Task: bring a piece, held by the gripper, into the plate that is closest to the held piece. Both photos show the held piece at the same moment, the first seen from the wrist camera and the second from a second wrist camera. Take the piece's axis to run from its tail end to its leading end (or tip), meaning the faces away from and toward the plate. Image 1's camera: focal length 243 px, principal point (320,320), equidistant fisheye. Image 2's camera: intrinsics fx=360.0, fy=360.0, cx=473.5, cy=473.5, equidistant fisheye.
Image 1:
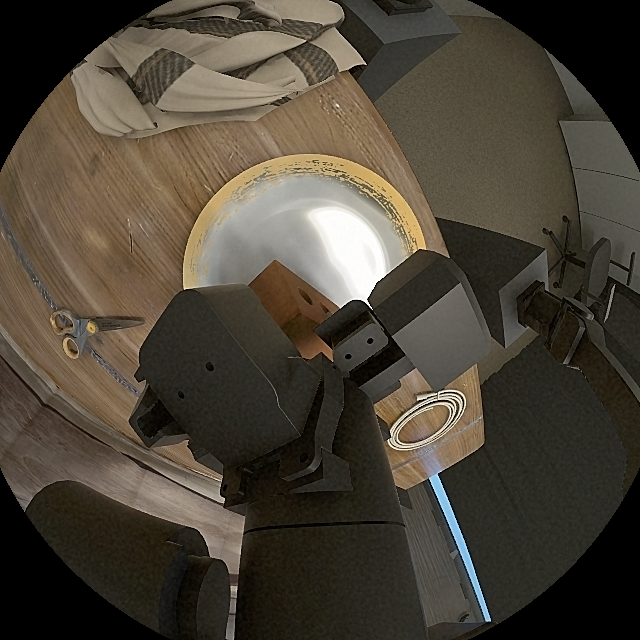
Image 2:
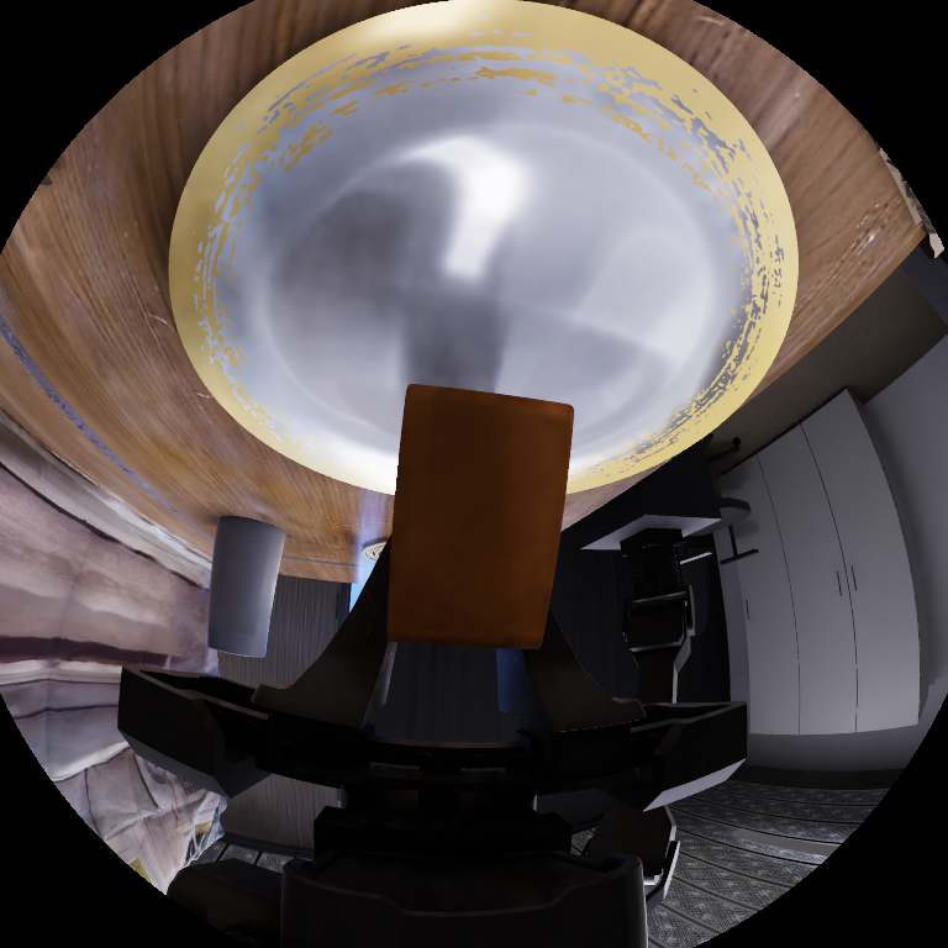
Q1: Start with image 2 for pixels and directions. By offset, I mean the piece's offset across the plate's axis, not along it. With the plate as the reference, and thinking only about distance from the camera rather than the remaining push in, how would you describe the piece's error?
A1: Closer to the camera than the target

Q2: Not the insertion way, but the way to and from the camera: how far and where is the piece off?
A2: 12.4 mm too close to the camera

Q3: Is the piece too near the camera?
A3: Yes

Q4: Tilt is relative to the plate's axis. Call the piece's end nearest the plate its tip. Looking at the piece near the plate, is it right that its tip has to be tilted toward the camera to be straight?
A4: No

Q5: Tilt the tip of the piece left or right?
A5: Left

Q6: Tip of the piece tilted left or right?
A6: Right

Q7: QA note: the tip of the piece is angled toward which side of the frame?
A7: Right

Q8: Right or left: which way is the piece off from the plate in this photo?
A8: It's off to the left.

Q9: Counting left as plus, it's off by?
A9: 7.0 mm

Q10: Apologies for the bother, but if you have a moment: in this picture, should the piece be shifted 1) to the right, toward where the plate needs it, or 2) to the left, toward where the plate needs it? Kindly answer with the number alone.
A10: 1
